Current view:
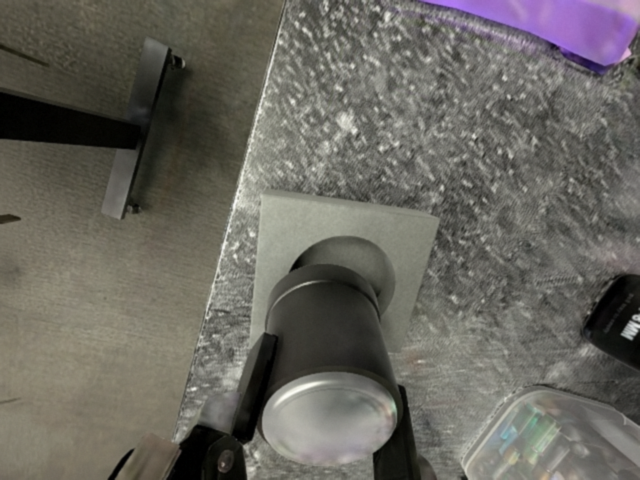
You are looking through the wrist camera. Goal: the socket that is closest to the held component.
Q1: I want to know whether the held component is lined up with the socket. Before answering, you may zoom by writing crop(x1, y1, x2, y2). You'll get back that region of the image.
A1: crop(230, 150, 560, 480)
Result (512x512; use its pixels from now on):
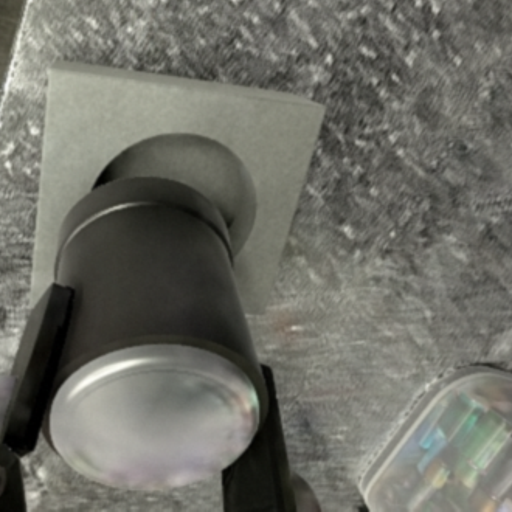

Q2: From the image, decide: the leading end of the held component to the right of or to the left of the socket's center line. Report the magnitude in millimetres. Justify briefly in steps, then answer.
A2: Leading end at (143, 251), socket at (173, 215)
Gap along the axis ≈ 10.0 mm
Pushed straight in, it lands at (140, 239)
Its miss has a component of 38.4 px to the left
Scale that way ≈ 2.18 px/mm
Offset = 38.4 / 2.18 = 17.6 mm
Answer: 17.6 mm left

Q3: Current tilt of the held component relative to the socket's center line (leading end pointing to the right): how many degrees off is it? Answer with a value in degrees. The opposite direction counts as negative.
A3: 5

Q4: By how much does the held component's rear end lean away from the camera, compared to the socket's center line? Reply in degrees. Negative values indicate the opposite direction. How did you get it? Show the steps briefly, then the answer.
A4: If it were straight, the held component would be seen about 35° from end-on
It's seen about 39° from end-on
Its rear end leans 39 - 35 = 4° further from the camera, so its leading end points nearer to the camera
Answer: 4

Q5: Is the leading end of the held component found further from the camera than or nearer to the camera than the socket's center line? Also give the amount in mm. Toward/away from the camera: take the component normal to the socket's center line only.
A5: 6.4 mm further

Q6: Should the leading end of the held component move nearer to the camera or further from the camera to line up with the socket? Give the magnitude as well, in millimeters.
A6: 6.4 mm nearer

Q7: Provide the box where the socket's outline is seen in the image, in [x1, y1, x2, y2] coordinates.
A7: [86, 133, 256, 287]

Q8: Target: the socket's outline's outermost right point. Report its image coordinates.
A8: (255, 190)

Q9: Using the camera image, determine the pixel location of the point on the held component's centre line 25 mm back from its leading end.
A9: (146, 295)

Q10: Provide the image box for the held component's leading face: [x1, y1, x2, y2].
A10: [56, 175, 228, 314]

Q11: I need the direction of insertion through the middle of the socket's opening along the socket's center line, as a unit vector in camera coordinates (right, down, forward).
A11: [-0.12, -0.31, 0.94]

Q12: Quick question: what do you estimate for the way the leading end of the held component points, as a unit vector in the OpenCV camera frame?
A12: [-0.04, -0.39, 0.92]

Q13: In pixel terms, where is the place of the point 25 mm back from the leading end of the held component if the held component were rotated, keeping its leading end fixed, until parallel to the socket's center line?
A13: (151, 290)
